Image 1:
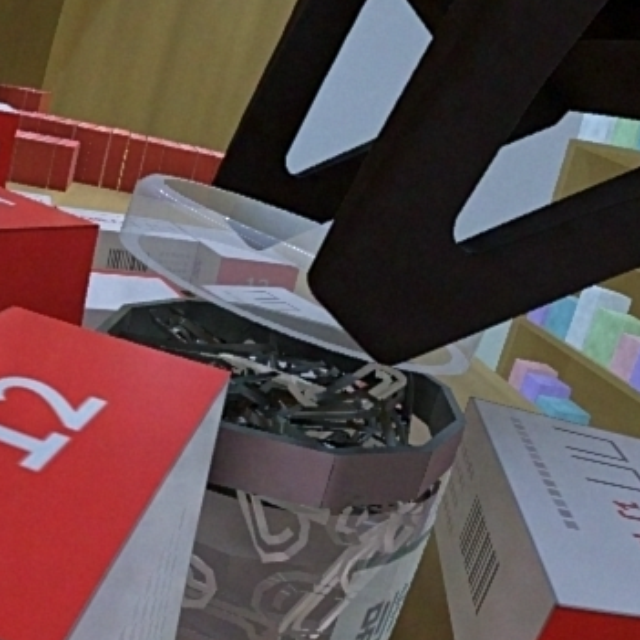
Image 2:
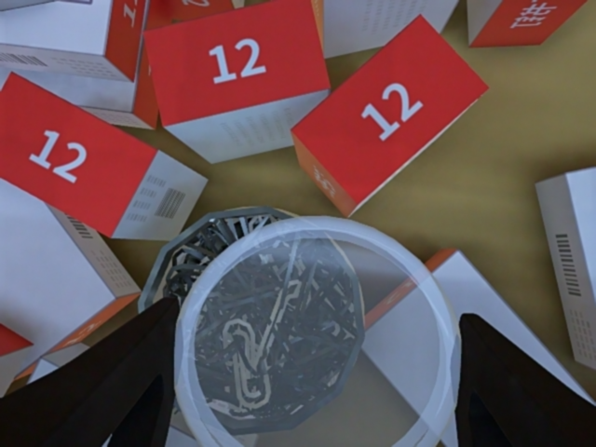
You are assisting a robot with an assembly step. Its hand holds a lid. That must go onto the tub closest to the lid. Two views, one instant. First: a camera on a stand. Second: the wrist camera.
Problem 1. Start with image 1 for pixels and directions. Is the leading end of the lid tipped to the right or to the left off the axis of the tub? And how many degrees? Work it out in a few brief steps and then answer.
Leading end at (297, 292)
10 mm back along its center line: (321, 229)
If it were straight, that would be at (314, 228)
The difference has a component of 7.3 px to the right
At about 6.79 px/mm, that's 7.3 / 6.79 = 1.1 mm
Its back end leans asin(1.1 / 10) = 6° that way, so its leading end points to the left
Answer: Left, 6°

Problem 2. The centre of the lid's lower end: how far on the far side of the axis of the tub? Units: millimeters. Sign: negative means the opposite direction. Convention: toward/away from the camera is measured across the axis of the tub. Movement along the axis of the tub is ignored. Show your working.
Leading end at (297, 292), tub at (285, 360)
Gap along the axis ≈ 5.7 mm
Pushed straight on, it lands at (287, 328)
Its miss has a component of 32.2 px further from the camera
Scale that way ≈ 2.11 px/mm
Offset = 32.2 / 2.11 = 15.3 mm
Answer: 15.3

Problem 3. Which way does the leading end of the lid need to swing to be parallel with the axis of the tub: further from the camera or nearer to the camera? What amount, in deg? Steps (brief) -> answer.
If it were straight, the lid would be seen about 77° from end-on
It's seen about 80° from end-on
Its back end leans 80 - 77 = 3° further from the camera, so its leading end points nearer to the camera
Answer: Further, 3°
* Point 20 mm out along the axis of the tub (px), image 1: (325, 212)
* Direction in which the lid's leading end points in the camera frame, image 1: [-0.37, 0.91, 0.18]
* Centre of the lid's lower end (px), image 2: (316, 352)
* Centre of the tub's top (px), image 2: (250, 319)
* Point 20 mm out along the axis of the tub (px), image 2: (236, 333)
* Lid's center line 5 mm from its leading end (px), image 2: (316, 359)
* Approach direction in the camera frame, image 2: [0.04, 0.04, 1.00]
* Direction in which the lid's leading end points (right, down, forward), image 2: [0.04, -0.08, 1.00]
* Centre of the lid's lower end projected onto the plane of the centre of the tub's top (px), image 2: (316, 347)

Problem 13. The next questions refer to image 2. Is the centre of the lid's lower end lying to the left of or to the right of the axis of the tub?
Right

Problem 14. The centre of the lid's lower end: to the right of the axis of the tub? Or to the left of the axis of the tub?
Right
